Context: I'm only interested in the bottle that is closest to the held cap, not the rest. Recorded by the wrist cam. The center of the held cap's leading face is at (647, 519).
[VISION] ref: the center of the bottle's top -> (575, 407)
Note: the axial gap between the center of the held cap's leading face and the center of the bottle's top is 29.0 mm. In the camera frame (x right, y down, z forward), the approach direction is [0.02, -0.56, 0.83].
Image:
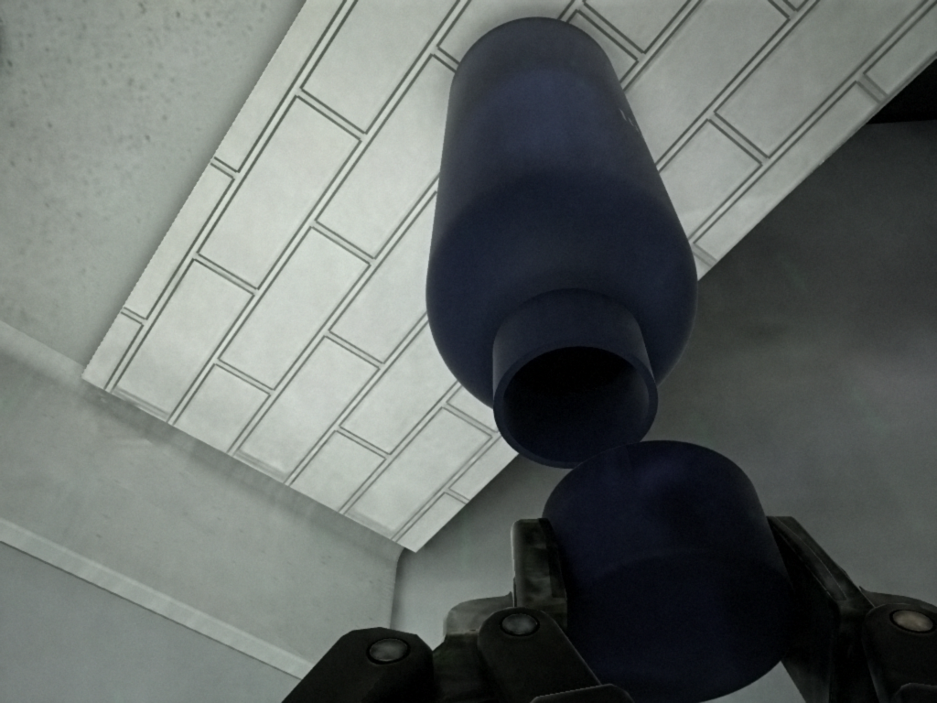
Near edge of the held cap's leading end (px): (635, 439)
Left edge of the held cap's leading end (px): (541, 536)
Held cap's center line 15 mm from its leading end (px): (661, 579)
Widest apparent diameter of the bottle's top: 164 px
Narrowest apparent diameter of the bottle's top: 128 px
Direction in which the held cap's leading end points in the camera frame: [0.01, -0.56, 0.83]
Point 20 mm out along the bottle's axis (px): (583, 467)
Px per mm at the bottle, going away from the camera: 3.6
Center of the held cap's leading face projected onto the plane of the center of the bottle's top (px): (627, 426)
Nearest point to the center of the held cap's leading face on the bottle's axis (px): (587, 499)
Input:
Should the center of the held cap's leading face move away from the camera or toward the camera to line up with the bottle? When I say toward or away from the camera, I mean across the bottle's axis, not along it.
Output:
Toward
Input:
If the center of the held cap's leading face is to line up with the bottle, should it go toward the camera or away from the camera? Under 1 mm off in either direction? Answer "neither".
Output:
Toward
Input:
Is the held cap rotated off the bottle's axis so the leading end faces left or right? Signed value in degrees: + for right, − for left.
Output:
-1
